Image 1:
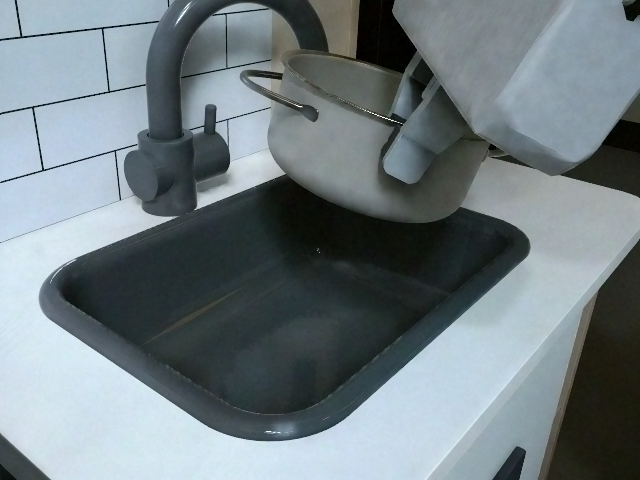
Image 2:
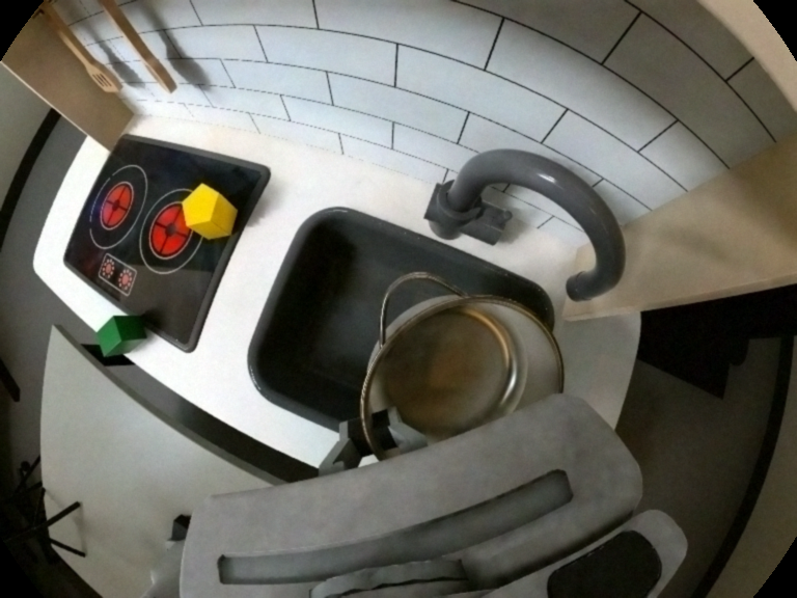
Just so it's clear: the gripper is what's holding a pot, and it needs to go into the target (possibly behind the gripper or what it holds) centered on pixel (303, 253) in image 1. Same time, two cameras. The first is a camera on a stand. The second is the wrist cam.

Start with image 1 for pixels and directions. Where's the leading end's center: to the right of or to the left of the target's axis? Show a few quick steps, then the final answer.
Leading end at [359, 181], target at [303, 253]
Gap along the axis ≈ 36.3 mm
Pushed straight in, it lands at [355, 239]
Its miss has a component of 50.9 px to the right
Scale that way ≈ 1.76 px/mm
Offset = 50.9 / 1.76 = 28.9 mm
=> right
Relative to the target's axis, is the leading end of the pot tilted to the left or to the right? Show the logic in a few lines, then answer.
Leading end at [359, 181]
50 mm back along its center line: [390, 95]
If it were straight, that would be at [365, 91]
The difference has a component of 25.4 px to the right
At about 1.92 px/mm, that's 25.4 / 1.92 = 13.2 mm
Its back end leans asin(13.2 / 50) = 15° that way, so its leading end points to the left
=> left
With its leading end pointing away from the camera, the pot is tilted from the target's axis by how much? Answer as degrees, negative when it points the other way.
-1
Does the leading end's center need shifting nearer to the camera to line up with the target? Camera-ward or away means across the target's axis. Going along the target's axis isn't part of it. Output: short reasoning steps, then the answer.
Leading end at [359, 181], target at [303, 253]
Gap along the axis ≈ 36.3 mm
Pushed straight in, it lands at [355, 239]
Its miss has a component of 16.3 px further from the camera
Scale that way ≈ 0.82 px/mm
Offset = 16.3 / 0.82 = 19.9 mm
=> yes
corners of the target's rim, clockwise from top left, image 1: [30, 278], [315, 163], [528, 232], [278, 439]
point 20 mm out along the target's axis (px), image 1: [304, 220]
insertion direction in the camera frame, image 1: [-0.04, 0.89, 0.46]
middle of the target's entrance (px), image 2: [405, 341]
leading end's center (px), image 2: [447, 373]
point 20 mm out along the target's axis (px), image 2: [407, 341]
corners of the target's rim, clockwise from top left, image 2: [320, 203], [556, 297], [491, 474], [245, 380]
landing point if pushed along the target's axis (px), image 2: [438, 369]
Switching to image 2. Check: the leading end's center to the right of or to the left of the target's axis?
right
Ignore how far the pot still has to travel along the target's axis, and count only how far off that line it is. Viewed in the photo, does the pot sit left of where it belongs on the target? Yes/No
No
